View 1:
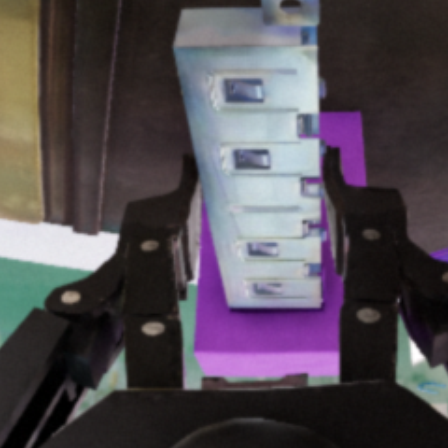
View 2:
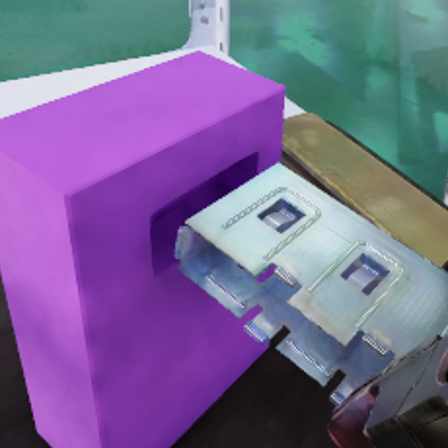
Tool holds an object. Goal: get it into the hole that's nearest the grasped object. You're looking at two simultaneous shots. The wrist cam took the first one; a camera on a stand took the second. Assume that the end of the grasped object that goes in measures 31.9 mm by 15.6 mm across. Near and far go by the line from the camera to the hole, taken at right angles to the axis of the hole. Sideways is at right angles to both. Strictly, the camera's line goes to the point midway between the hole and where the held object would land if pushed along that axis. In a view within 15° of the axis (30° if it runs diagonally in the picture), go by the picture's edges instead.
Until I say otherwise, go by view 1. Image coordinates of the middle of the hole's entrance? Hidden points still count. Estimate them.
x=275, y=288
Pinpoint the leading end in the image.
x=275, y=291
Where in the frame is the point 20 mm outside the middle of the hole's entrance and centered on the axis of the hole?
x=273, y=266
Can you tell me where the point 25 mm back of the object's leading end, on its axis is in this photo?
x=272, y=250
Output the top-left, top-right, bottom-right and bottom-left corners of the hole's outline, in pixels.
x=227, y=264, x=324, y=263, x=325, y=312, x=225, y=313
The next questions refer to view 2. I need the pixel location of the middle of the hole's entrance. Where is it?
x=209, y=209
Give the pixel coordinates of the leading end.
x=226, y=208
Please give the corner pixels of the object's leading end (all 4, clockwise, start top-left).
x=178, y=218, x=275, y=158, x=264, y=200, x=170, y=265
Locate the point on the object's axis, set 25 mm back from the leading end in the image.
x=306, y=270
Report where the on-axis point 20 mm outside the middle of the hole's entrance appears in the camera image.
x=271, y=245
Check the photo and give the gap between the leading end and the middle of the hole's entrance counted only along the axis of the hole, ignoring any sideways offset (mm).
6
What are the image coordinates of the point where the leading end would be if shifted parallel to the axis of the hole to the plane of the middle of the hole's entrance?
x=208, y=198
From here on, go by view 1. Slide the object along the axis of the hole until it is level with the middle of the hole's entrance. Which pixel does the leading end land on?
x=276, y=297
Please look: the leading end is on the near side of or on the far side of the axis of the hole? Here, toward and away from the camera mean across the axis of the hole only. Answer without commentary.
near side
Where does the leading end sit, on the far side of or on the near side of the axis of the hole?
near side
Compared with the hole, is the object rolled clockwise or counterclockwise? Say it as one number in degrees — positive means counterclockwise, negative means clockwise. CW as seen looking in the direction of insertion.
-1
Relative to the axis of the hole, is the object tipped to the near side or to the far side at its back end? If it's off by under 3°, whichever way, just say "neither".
far side
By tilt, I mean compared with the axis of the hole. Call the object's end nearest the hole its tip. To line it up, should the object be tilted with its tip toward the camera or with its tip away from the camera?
Tilt it 11° with its tip away from the camera.
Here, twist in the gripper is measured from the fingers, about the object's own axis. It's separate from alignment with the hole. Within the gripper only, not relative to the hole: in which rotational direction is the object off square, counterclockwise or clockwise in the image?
Clockwise
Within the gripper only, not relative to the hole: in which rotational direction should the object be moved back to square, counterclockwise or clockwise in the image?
Counterclockwise
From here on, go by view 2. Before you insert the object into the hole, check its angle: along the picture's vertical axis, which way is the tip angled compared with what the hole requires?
Up
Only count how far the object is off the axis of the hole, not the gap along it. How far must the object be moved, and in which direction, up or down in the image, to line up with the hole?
2 mm down
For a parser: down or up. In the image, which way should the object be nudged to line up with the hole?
down
